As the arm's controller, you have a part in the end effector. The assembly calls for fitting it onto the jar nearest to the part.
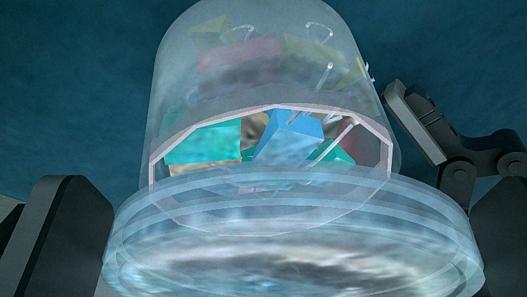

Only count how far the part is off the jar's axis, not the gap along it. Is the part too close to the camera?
Yes.

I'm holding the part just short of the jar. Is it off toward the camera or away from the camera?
It's off toward the camera.

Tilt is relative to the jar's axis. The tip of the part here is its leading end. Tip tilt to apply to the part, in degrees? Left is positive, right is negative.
+8°

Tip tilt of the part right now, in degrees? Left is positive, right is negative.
-8°

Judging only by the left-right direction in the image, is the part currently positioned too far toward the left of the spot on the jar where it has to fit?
No

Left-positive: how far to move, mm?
1.9 mm

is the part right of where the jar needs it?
yes
